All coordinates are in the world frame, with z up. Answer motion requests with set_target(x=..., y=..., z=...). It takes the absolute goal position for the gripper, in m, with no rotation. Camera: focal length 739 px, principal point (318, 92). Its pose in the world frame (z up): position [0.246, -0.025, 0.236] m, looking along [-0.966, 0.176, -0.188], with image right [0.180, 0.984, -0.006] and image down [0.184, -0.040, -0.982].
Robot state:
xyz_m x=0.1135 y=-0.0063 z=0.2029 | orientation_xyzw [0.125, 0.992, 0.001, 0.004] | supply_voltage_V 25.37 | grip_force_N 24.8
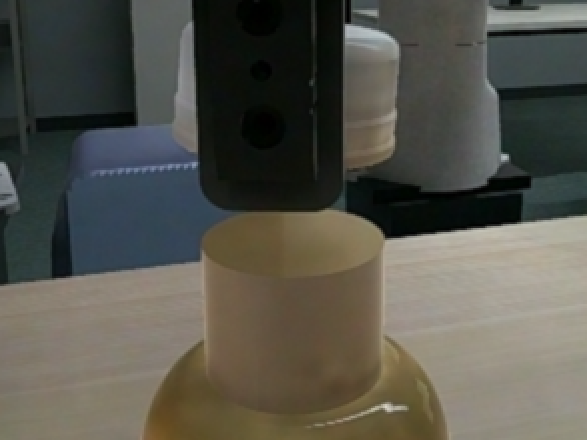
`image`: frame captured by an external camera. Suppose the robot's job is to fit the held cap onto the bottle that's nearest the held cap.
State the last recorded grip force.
24.8 N

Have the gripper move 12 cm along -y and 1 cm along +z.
set_target(x=0.1135, y=-0.1263, z=0.2129)
